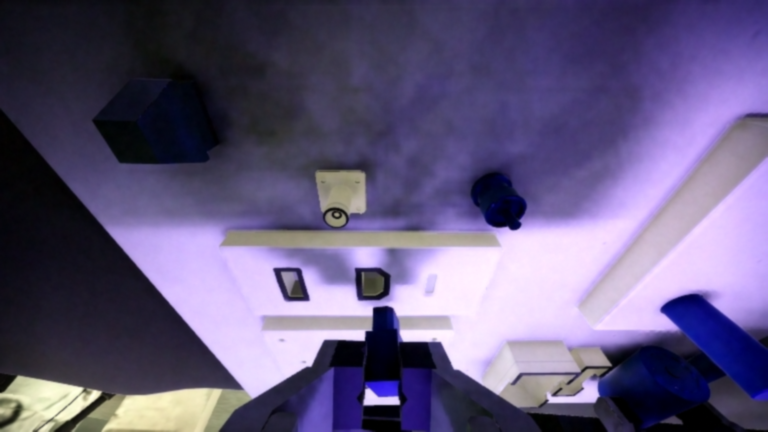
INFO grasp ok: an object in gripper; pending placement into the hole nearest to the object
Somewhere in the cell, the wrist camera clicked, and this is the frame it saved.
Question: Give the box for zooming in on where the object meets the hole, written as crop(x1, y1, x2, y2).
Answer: crop(310, 210, 500, 400)
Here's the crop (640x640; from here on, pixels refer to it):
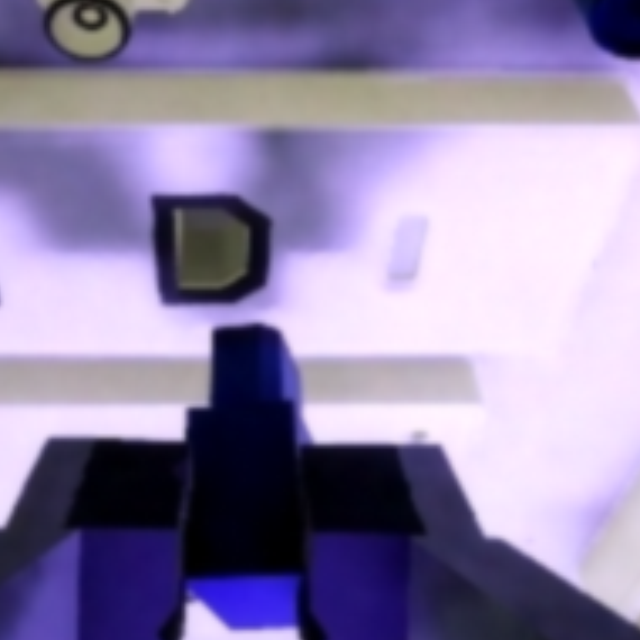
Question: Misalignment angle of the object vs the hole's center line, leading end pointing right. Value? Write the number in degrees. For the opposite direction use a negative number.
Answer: 1
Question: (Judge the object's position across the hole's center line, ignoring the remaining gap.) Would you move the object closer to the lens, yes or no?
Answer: Yes
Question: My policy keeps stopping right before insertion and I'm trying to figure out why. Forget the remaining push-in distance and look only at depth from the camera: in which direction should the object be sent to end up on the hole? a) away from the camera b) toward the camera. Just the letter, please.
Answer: b
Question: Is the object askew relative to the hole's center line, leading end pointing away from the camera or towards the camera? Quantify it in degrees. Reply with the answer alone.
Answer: towards, 6 degrees
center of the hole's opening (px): (211, 253)
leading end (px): (260, 355)
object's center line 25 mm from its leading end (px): (261, 584)
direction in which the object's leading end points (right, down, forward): [0.01, -0.67, 0.74]
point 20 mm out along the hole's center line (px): (208, 392)
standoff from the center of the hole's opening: 12 mm
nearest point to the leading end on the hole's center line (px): (209, 334)
